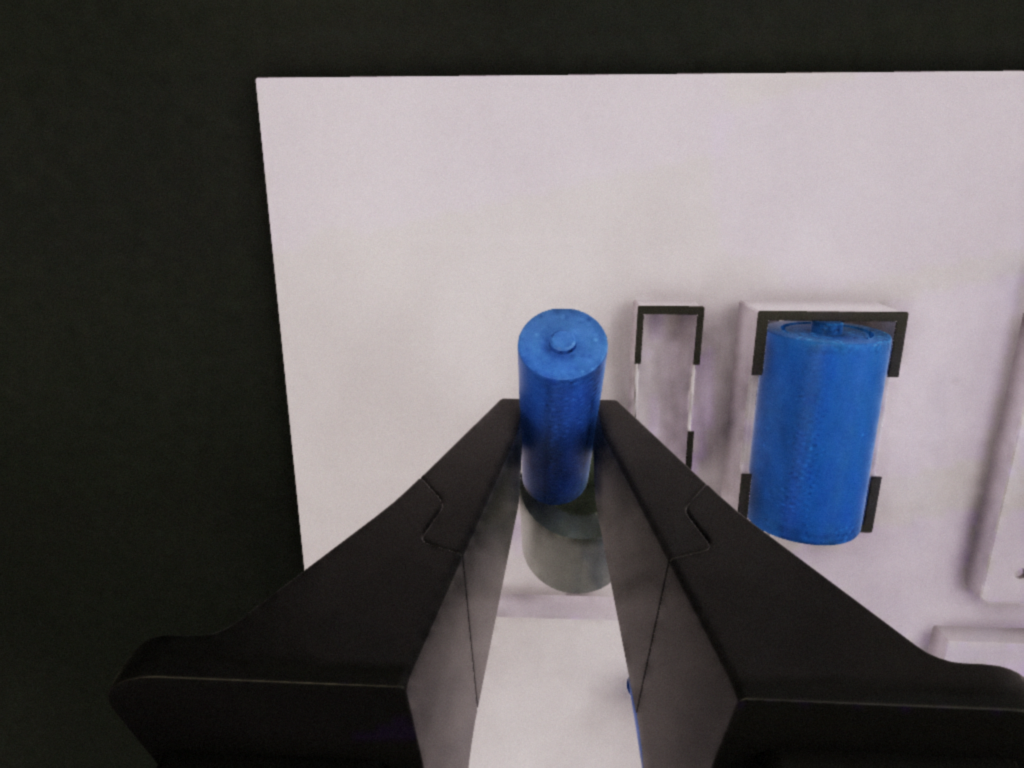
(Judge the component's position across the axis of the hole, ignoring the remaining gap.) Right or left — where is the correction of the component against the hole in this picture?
Right

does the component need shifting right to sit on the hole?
yes

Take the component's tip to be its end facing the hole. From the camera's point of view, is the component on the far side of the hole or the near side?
The near side

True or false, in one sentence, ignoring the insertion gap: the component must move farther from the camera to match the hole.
True, it must move farther from the camera.

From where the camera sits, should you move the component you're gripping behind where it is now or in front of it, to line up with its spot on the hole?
Behind

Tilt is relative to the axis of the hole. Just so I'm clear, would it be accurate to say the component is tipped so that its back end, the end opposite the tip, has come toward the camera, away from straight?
Yes
